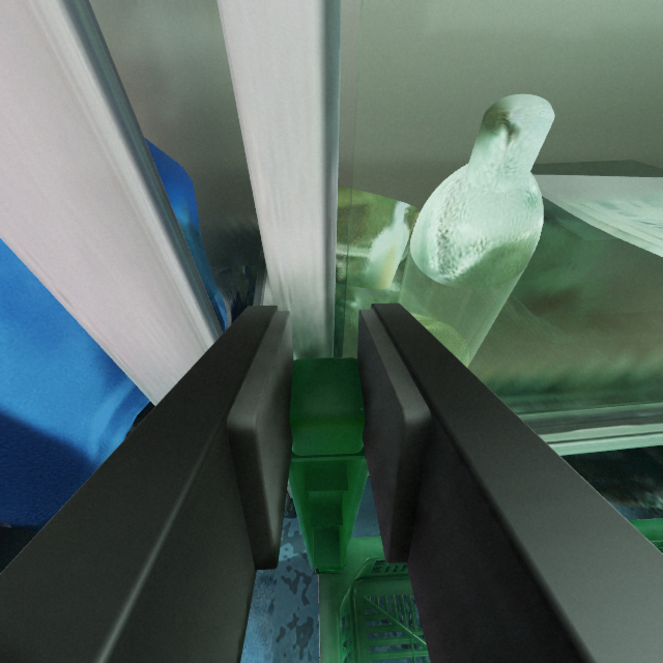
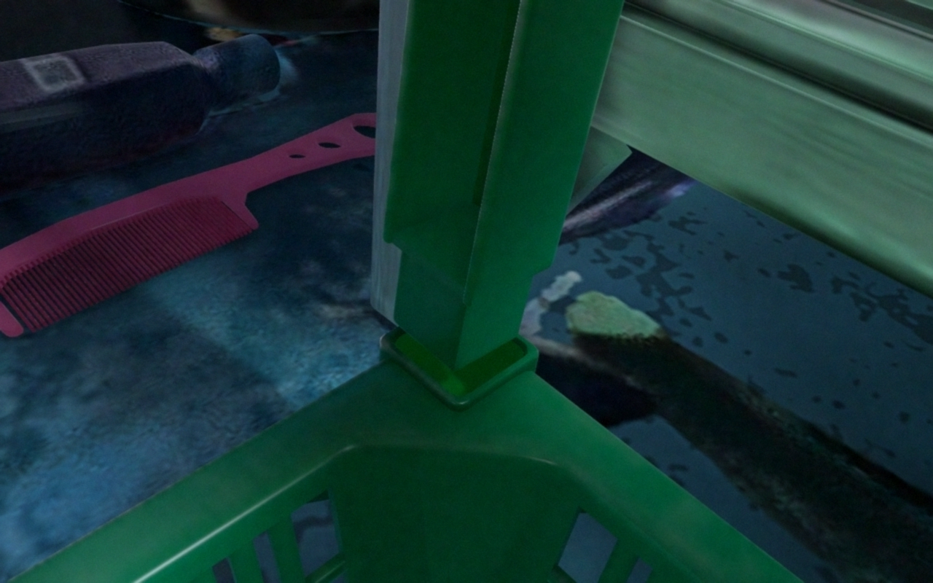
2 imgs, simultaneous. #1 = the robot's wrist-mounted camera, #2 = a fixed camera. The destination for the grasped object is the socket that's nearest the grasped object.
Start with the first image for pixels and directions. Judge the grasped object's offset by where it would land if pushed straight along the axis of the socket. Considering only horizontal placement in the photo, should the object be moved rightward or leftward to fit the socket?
It should be moved rightward.

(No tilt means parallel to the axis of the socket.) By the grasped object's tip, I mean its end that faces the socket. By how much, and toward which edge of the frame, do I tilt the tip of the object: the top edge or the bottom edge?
3.5° toward the top edge
